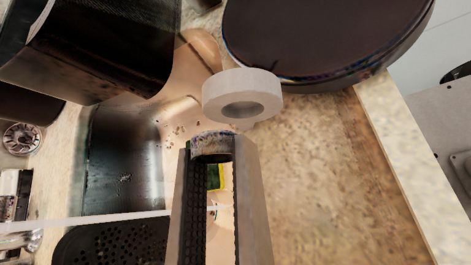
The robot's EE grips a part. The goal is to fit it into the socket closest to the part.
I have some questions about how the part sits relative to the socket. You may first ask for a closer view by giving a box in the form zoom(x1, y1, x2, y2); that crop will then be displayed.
zoom(70, 0, 290, 220)
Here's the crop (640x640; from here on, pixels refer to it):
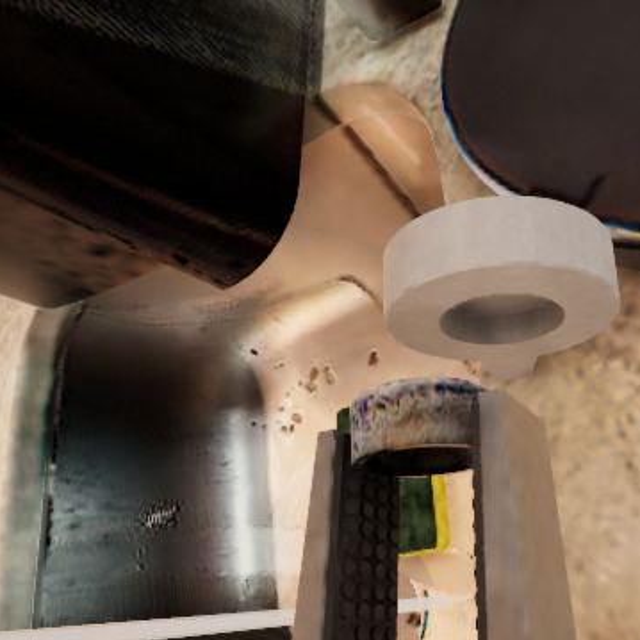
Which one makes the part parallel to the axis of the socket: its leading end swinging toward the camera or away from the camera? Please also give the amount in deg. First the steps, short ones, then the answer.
If it were straight, the part would be seen about 73° from end-on
It's seen about 74° from end-on
Its tail end leans 74 - 73 = 1° away from the camera, so its leading end points toward the camera
Answer: away, 1°
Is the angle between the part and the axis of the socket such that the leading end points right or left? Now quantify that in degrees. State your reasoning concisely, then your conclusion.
Leading end at (422, 397)
10 mm back along its center line: (425, 444)
If it were straight, that would be at (423, 444)
The difference has a component of 1.7 px right
At about 4.93 px/mm, that's 1.7 / 4.93 = 0.3 mm
Its tail end leans asin(0.3 / 10) = 2° that way, so its leading end points left
Answer: left, 2°
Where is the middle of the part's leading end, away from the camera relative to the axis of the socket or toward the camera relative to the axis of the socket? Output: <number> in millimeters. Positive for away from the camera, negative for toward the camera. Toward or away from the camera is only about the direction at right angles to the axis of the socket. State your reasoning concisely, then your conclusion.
Leading end at (422, 397), socket at (501, 321)
Gap along the axis ≈ 23.0 mm
Pushed straight in, it lands at (419, 297)
Its miss has a component of 28.2 px toward the camera
Scale that way ≈ 1.83 px/mm
Offset = 28.2 / 1.83 = 15.4 mm
Answer: -15.4
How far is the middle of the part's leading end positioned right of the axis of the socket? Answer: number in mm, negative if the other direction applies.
-18.8
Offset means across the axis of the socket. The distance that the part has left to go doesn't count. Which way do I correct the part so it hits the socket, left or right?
right
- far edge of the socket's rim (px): (499, 344)
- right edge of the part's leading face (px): (492, 391)
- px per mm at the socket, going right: 4.1
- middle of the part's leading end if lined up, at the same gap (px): (508, 412)
